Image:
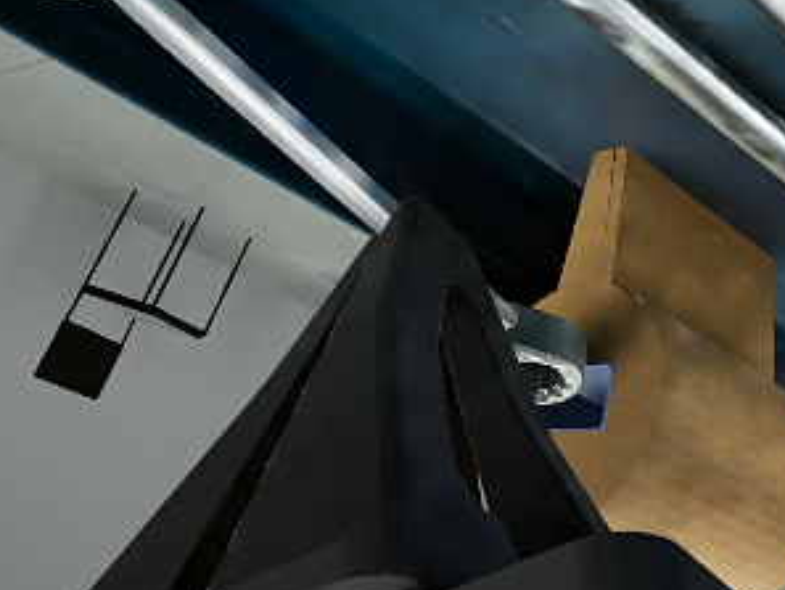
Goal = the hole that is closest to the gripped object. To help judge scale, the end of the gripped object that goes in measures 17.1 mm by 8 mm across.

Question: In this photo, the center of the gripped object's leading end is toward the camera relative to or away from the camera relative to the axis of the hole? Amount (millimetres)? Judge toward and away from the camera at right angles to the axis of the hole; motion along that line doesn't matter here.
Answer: 0.6 mm toward
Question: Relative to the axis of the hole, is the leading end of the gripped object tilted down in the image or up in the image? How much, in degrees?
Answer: 9° down
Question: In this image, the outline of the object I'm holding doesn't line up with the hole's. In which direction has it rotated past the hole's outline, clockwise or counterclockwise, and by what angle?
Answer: Counterclockwise, 14°.
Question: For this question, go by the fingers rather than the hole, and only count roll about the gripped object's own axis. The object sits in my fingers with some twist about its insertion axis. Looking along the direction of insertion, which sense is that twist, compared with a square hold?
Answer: Clockwise
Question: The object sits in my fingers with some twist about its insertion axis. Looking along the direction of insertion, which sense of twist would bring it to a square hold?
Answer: Counterclockwise
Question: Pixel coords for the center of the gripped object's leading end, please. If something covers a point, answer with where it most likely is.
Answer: (561, 382)
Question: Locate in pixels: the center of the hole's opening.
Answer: (562, 397)
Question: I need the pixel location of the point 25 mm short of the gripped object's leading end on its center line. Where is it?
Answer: (477, 308)
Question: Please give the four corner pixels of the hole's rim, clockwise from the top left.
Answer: (527, 369), (611, 363), (601, 428), (514, 429)
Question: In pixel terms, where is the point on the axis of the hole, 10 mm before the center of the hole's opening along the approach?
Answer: (524, 377)
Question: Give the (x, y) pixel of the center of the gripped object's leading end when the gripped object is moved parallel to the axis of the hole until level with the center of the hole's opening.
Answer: (570, 386)
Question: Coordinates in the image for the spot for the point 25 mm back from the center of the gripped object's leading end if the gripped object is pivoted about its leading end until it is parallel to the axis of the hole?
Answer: (461, 329)
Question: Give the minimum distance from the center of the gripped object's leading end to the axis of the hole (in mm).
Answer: 2.2
